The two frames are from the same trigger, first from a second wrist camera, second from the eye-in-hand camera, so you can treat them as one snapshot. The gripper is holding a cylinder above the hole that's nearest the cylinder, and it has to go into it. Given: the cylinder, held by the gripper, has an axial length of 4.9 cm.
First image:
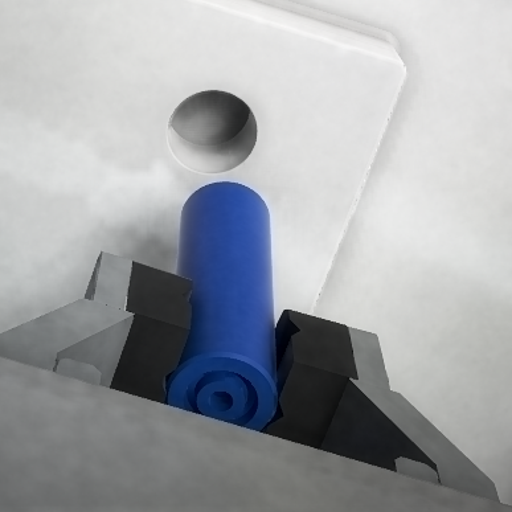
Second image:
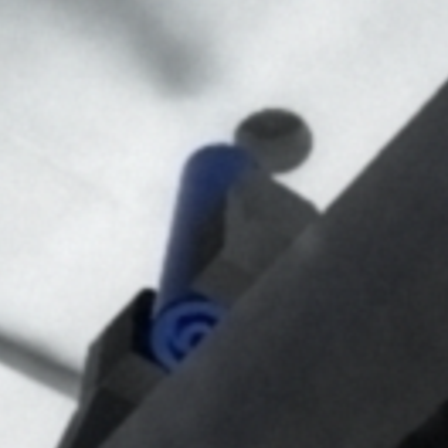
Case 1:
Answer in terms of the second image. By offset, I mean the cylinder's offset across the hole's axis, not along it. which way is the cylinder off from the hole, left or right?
left

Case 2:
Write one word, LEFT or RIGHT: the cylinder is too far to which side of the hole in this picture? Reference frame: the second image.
LEFT

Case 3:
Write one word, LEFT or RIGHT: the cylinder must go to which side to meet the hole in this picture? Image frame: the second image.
RIGHT

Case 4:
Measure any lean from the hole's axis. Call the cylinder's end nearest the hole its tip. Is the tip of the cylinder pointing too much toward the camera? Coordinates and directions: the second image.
No

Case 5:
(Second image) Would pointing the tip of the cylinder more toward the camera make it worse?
No

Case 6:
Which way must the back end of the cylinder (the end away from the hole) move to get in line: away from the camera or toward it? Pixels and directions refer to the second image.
Away from the camera

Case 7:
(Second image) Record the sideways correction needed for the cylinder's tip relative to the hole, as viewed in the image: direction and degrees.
Left, 3°

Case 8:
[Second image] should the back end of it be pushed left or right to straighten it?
right

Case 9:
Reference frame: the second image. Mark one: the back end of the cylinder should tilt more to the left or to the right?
right

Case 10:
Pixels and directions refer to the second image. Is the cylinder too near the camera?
Yes

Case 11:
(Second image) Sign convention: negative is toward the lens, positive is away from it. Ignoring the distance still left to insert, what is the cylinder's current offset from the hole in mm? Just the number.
-2
